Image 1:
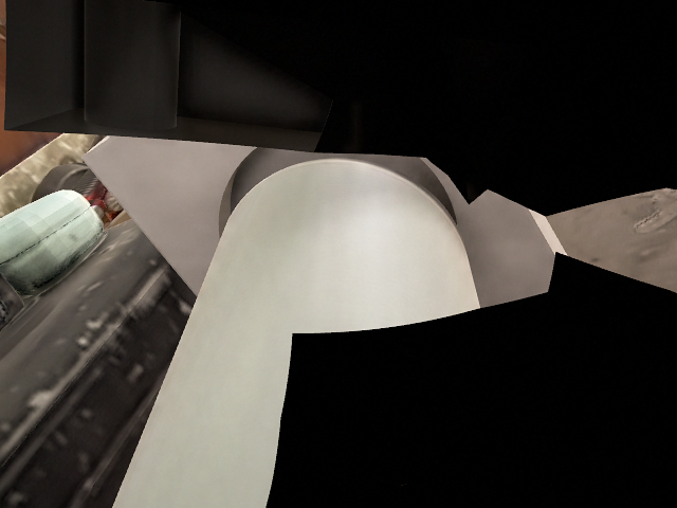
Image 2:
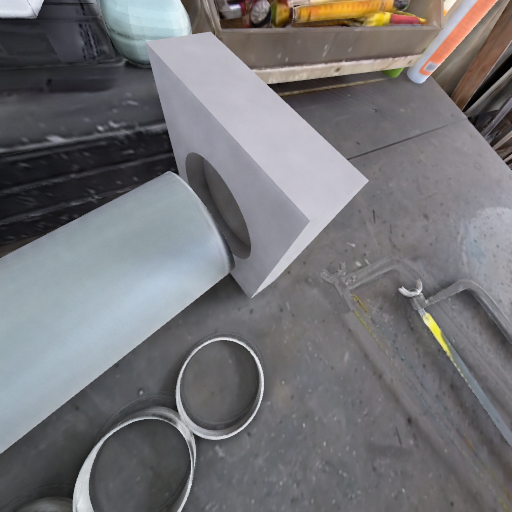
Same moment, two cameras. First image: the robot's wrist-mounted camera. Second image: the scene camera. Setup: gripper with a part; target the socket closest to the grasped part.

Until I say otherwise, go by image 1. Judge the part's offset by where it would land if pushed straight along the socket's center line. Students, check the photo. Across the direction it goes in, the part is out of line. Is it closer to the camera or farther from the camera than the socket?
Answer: Farther
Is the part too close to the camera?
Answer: No.
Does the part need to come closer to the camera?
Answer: Yes.
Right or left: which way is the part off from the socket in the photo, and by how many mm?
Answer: Right, 4 mm
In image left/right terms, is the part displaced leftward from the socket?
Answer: No
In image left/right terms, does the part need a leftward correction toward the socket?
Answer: Yes
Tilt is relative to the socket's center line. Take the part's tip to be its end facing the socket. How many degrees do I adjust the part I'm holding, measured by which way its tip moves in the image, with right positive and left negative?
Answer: 4°
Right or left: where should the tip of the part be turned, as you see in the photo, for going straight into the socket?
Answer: right
